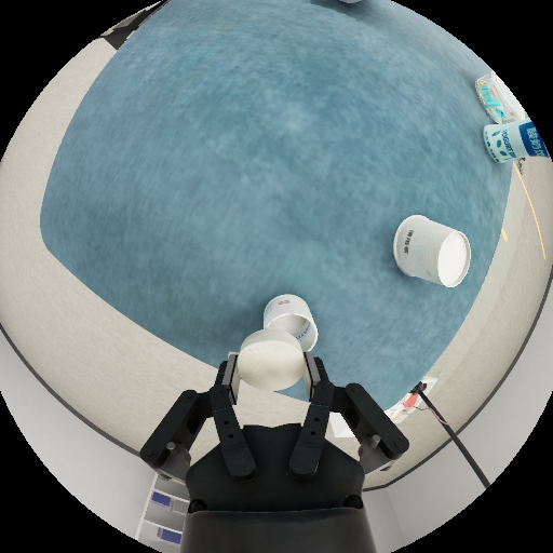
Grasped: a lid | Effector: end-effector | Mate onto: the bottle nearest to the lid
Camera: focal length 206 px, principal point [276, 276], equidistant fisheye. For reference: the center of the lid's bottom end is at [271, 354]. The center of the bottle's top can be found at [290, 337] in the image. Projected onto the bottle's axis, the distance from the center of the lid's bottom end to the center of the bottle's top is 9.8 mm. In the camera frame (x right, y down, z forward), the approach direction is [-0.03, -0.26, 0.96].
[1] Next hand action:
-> Move the lid 18.4 mm to the right and 9.6 mm toward the viewer. Then slide it straight on.

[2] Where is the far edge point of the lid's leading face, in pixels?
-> [273, 376]

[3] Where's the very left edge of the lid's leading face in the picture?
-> [240, 356]

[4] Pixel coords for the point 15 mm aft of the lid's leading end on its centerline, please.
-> [271, 365]

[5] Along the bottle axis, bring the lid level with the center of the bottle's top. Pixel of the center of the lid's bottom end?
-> [270, 348]

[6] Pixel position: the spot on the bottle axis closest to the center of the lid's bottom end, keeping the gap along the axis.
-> [291, 343]

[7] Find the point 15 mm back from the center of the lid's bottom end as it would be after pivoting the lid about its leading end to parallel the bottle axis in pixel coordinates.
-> [271, 365]
